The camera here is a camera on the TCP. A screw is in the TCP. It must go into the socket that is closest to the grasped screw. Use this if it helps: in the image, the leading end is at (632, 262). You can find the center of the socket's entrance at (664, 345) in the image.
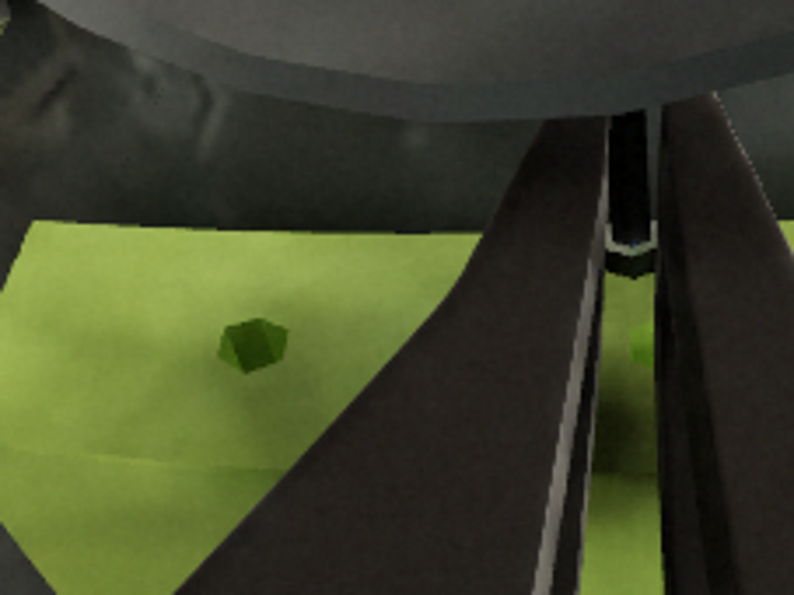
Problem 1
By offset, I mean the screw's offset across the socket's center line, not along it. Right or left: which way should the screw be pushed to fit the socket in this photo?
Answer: It should be pushed to the right.
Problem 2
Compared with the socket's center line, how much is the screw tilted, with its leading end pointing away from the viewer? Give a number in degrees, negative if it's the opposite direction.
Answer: -13
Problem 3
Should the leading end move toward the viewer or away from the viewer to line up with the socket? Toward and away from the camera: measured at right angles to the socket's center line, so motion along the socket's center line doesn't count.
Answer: toward
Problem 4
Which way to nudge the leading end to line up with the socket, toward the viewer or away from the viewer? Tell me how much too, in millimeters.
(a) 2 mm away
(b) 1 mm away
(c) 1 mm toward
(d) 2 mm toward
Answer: d
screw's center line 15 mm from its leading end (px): (624, 117)
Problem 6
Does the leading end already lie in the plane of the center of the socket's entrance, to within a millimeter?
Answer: no
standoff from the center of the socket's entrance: 10 mm
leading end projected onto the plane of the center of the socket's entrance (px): (636, 327)
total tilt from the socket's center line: 13 degrees
